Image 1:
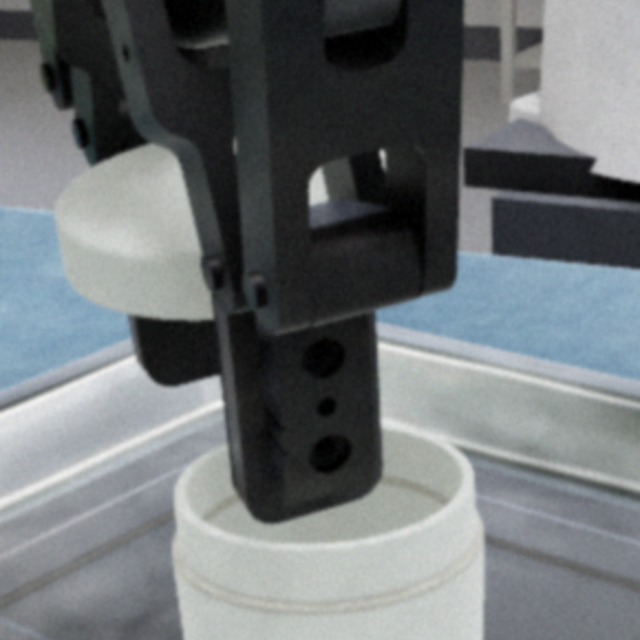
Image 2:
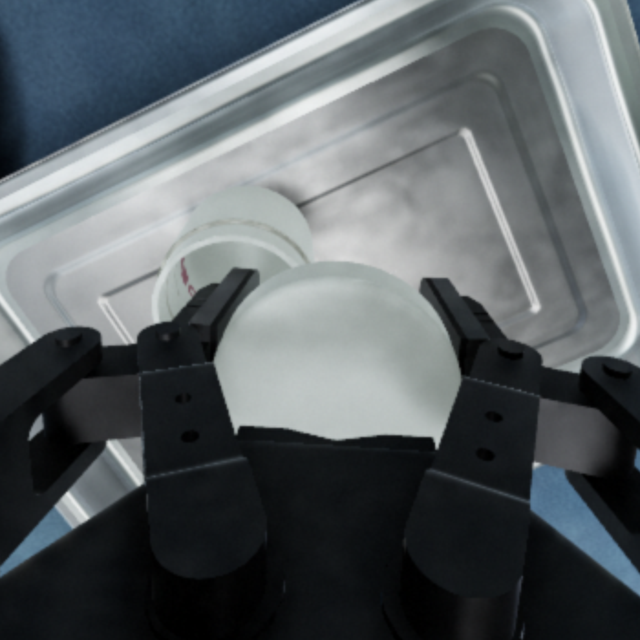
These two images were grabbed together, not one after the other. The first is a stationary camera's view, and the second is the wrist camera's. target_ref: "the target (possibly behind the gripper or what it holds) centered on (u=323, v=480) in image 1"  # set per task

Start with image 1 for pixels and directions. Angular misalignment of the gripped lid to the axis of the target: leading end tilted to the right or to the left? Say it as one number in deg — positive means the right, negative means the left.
2
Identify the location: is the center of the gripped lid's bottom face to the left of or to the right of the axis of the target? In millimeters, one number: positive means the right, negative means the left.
-10.7
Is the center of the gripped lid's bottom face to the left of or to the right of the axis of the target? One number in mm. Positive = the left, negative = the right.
10.7
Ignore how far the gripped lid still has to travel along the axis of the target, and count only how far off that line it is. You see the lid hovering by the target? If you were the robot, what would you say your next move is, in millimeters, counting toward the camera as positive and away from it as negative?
+24.4 mm
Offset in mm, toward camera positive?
-24.4 mm
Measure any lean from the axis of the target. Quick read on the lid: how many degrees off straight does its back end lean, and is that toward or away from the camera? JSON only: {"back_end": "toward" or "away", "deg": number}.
{"back_end": "toward", "deg": 6}
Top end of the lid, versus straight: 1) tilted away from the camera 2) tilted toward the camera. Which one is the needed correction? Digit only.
1
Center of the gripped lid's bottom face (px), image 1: (235, 247)
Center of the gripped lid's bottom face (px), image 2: (335, 370)
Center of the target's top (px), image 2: (233, 310)
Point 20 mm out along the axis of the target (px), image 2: (224, 352)
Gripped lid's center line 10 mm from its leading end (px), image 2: (334, 396)
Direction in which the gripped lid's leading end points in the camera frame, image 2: [0.05, -0.23, 0.97]
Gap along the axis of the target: 29.8 mm
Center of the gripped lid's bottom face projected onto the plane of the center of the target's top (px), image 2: (329, 304)
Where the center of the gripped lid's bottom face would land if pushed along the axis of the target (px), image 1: (250, 423)
